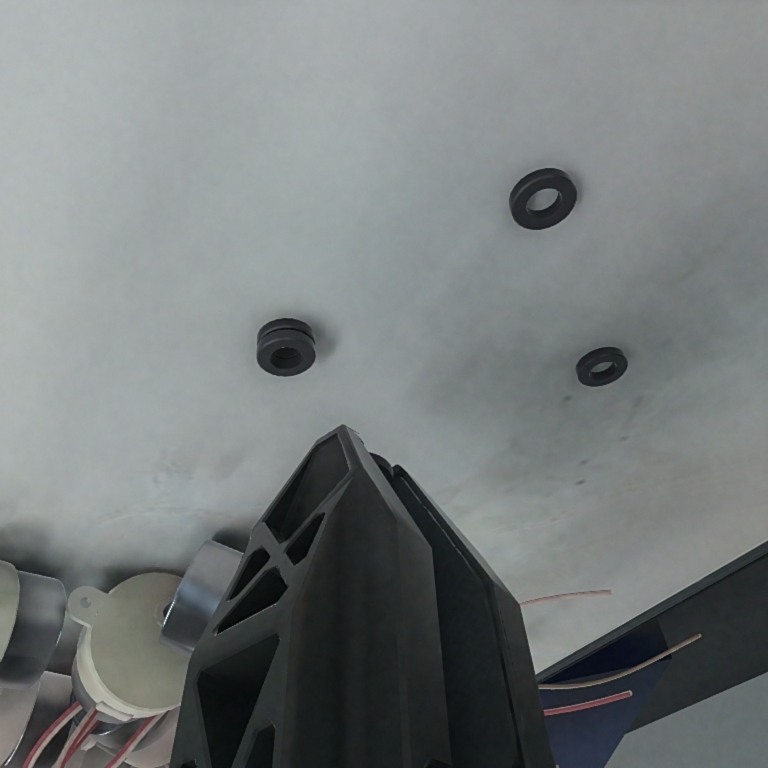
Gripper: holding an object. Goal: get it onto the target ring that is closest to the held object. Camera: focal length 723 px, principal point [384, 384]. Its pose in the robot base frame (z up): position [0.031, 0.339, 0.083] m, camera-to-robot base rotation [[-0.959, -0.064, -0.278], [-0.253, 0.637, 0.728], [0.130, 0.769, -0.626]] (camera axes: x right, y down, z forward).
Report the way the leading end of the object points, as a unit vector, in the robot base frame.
[-0.22, 0.08, -0.97]

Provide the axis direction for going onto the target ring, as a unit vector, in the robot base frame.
[0.00, 0.00, -1.00]

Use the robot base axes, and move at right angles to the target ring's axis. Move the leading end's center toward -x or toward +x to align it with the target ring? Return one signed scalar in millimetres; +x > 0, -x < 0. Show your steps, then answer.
Move to the right ≈ -10.6 mm, along [-0.97, -0.25, 0.00]
Move further from the camera ≈ -10.9 mm, along [-0.25, 0.97, 0.00]
x: -10.6 × -0.97 + -10.9 × -0.25 = 13.0 mm
So: 13.0

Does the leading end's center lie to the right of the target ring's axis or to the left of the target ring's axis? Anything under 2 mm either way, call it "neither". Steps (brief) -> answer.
Leading end at [364, 470], target ring at [286, 358]
Gap along the axis ≈ 15.6 mm
Pushed straight on, it lands at [353, 394]
Its miss has a component of 63.5 px to the right
Scale that way ≈ 6.0 px/mm
Offset = 63.5 / 6.0 = 10.6 mm
So: right

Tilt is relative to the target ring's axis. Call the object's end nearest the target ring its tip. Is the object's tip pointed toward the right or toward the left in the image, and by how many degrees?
Toward the right, 11°

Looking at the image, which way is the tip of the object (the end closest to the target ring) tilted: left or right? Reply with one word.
right

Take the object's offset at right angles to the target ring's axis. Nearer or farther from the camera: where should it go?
nearer

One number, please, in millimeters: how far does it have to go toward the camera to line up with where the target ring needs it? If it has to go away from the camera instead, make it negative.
+10.9 mm

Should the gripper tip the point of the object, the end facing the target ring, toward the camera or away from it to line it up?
Toward the camera

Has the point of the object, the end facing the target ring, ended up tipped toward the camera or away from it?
Away from it

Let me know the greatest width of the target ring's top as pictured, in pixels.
59

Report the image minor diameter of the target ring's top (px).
39

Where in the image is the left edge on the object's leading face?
[334, 468]

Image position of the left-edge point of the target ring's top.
[256, 361]

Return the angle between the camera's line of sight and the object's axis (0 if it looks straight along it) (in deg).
50

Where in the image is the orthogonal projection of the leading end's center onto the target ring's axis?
[291, 438]
